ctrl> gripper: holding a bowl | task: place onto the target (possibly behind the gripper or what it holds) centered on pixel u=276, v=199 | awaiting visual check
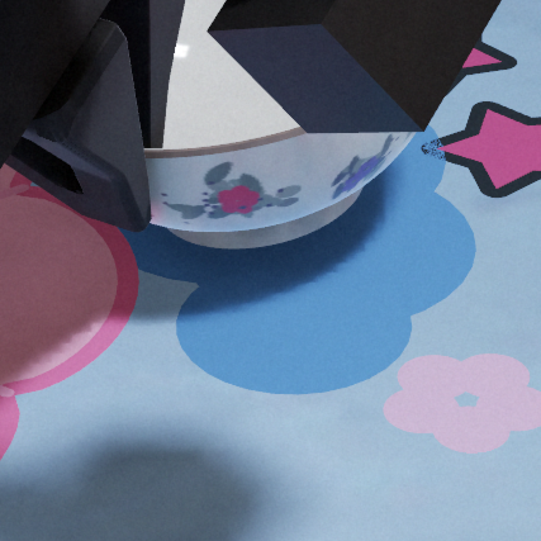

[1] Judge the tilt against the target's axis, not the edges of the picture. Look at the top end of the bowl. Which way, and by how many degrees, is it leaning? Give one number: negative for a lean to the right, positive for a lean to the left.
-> +9°
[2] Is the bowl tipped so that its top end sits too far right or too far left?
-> left
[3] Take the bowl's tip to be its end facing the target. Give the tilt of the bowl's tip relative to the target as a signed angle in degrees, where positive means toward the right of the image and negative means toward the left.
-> +9°
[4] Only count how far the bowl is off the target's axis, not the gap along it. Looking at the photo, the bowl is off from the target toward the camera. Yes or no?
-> Yes
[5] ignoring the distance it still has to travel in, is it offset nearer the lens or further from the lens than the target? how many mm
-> nearer the lens, 5.9 mm
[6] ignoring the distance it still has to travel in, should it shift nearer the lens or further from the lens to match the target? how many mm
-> further from the lens, 5.9 mm
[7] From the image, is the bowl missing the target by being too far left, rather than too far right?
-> Yes
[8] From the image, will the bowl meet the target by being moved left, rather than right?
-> No
